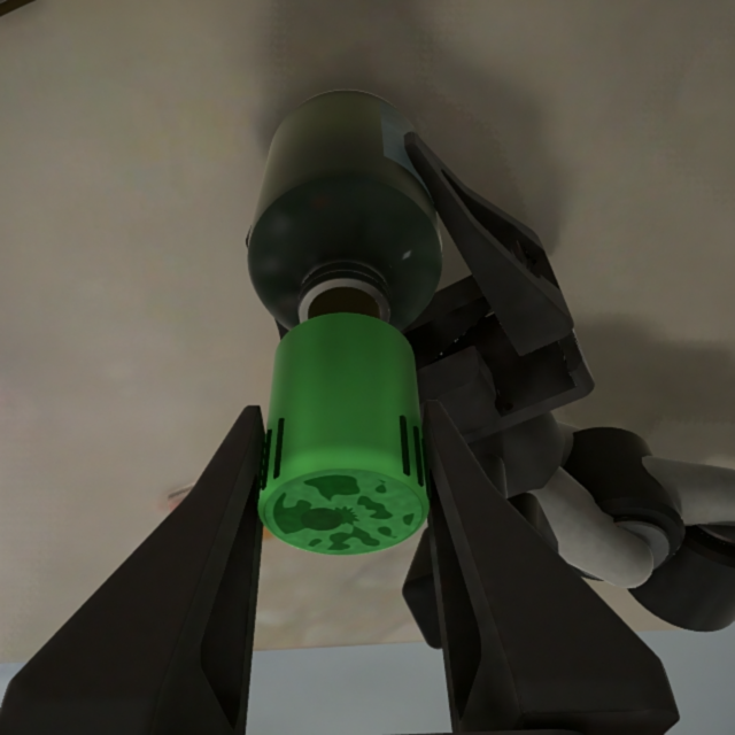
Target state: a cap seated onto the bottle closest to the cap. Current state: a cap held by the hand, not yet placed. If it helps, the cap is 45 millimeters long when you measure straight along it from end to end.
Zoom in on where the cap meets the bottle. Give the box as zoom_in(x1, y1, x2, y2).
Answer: zoom_in(160, 260, 510, 610)
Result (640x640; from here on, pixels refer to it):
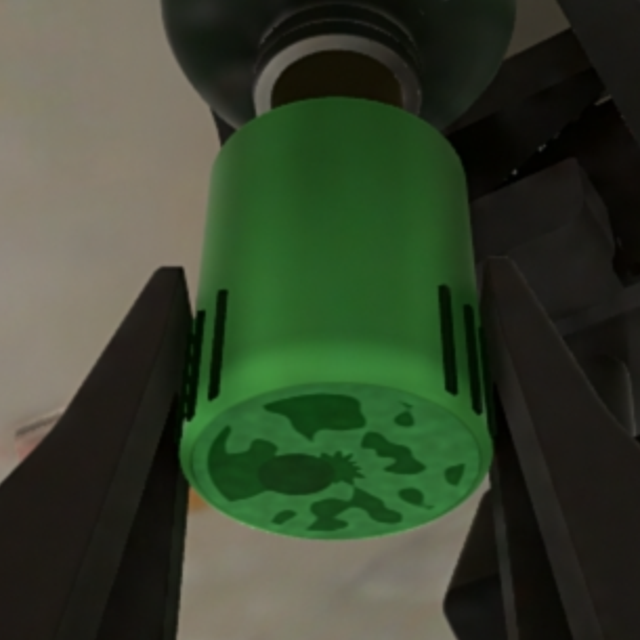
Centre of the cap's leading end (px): (337, 191)
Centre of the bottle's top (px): (337, 108)
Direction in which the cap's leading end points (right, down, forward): [-0.02, -0.72, 0.70]
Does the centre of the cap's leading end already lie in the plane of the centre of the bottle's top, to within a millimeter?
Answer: No
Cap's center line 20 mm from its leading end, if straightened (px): (336, 291)
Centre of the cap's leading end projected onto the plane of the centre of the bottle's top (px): (339, 118)
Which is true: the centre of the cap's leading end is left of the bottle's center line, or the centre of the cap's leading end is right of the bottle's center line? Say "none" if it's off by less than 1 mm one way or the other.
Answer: none
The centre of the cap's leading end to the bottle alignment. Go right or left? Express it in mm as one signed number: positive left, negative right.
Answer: 0
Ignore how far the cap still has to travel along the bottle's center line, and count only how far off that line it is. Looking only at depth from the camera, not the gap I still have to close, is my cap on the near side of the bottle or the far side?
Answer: It's on the far side.
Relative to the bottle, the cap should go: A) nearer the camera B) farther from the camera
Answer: A
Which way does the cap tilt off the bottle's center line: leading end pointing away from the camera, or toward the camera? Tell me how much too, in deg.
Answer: 5 degrees toward
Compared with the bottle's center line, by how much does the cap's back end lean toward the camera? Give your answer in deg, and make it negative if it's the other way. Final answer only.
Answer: -5
